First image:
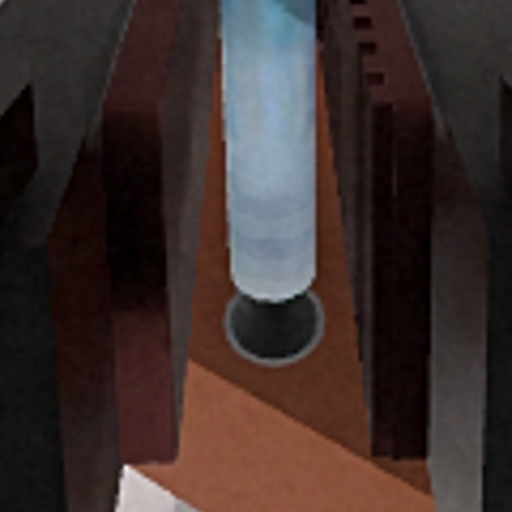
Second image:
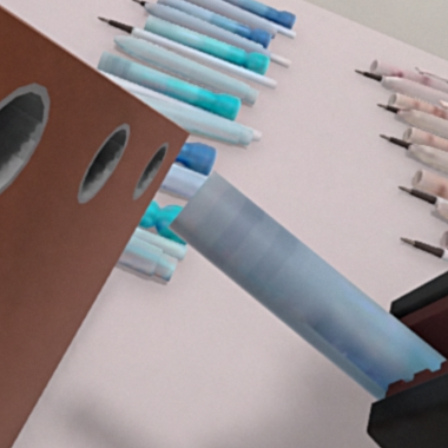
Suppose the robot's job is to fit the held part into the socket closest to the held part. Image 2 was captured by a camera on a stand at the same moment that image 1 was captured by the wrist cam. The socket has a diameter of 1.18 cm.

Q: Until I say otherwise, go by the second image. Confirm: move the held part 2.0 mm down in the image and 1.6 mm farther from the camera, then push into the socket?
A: No. Tilt the held part's back end 9° up in the image and 7° closer to the camera, pivoting on its leading end. Then make that move, and guide it straight in.
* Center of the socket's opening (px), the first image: [274, 319]
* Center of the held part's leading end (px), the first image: [273, 270]
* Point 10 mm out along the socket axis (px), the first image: [272, 273]
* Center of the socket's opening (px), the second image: [104, 163]
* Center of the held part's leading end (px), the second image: [191, 198]
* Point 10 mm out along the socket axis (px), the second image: [161, 197]
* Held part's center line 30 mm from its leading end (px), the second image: [354, 332]
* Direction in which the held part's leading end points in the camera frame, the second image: [-0.77, -0.63, 0.04]
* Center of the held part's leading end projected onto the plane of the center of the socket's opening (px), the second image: [109, 150]
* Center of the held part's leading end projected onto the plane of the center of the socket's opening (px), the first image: [275, 336]
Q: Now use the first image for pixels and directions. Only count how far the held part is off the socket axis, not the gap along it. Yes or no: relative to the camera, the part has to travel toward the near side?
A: No
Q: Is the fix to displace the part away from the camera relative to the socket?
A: Yes
